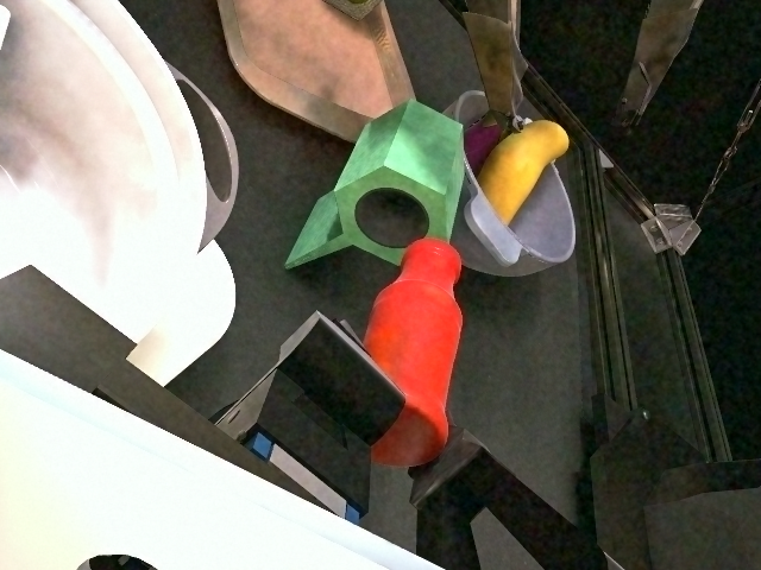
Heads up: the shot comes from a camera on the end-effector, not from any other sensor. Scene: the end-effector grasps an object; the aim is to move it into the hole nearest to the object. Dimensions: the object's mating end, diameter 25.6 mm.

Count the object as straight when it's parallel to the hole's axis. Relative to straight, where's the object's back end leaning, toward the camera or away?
It's leaning toward the camera.

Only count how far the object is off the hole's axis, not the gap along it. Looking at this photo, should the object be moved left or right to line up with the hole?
It should be moved left.

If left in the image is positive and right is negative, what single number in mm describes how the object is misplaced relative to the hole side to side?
-19.0 mm
